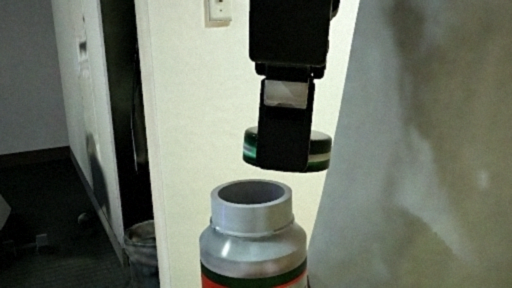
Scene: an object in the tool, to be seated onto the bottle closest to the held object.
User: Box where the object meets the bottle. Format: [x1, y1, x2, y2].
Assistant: [150, 28, 410, 288]
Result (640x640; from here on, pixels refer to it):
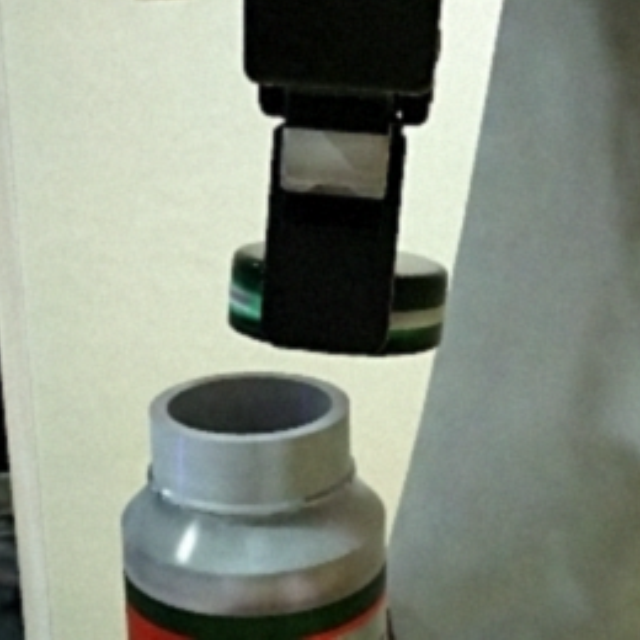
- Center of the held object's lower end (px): (334, 330)
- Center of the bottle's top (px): (249, 404)
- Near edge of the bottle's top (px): (246, 442)

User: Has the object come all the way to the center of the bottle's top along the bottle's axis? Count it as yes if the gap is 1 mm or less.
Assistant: No
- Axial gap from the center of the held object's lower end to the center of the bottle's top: 13.5 mm
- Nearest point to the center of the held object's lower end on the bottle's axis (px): (246, 334)
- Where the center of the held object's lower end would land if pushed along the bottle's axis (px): (335, 399)

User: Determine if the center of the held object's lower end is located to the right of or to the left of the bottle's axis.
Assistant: Right

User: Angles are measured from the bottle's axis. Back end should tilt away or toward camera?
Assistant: toward
